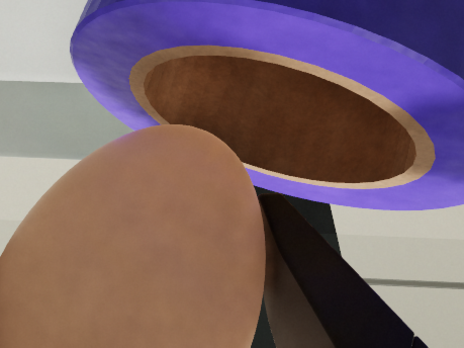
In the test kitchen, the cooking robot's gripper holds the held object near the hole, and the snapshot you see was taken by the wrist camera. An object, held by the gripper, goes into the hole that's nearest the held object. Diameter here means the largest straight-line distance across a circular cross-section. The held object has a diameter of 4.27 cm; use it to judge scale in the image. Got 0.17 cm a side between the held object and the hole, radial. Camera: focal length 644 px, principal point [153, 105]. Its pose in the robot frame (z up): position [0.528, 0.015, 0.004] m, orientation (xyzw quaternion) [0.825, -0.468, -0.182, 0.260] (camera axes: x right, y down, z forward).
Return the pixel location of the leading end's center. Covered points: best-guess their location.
[209, 133]
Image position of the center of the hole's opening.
[271, 127]
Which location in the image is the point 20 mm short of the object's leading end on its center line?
[155, 238]
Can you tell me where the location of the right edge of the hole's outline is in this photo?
[407, 170]
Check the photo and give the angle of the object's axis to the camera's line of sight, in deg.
80
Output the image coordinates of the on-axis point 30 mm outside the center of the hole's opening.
[220, 300]
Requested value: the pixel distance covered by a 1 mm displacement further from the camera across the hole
2.2
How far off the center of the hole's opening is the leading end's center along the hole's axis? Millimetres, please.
3.8 mm
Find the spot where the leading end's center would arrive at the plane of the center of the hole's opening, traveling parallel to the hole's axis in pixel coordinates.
[215, 114]
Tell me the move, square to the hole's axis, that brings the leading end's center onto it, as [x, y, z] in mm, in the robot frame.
[4.8, -8.1, 3.4]
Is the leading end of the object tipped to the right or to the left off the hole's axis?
Right
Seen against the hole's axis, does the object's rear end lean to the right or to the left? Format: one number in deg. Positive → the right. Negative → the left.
-9
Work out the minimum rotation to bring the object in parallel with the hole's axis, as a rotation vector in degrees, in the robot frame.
[4, 12, 3]
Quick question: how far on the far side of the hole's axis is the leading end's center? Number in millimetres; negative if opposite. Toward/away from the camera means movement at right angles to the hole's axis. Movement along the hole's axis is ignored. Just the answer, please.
2.0
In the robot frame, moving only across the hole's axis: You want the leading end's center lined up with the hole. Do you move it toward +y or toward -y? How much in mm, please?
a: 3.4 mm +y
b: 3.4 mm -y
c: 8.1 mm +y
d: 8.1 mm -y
d
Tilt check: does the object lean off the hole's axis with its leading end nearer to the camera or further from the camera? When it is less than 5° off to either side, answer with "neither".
Nearer
